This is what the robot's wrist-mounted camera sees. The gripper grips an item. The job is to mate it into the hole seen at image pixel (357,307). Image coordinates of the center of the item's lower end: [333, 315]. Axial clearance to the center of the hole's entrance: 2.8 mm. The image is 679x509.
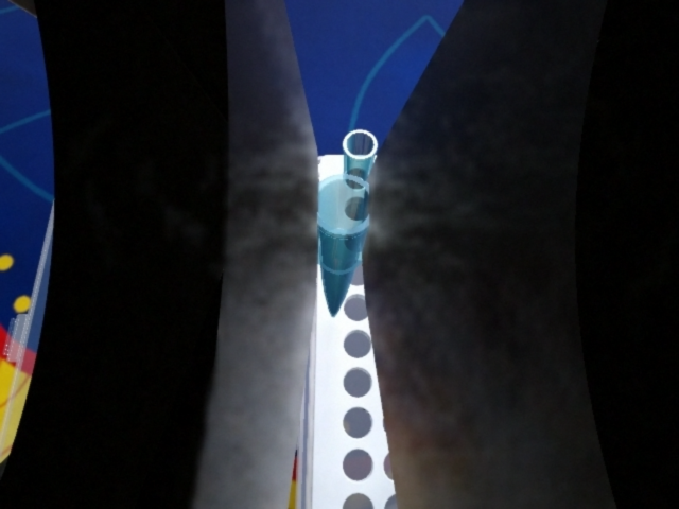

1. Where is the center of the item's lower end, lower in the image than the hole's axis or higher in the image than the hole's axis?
lower
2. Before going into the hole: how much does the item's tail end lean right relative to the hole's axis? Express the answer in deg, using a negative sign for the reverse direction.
+1
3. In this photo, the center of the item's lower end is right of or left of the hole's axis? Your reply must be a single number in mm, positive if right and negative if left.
-7
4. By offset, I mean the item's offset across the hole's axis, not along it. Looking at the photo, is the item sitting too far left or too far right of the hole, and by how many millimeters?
Too far left, 7 mm
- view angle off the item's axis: 13°
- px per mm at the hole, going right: 3.5
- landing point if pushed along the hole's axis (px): [333, 317]
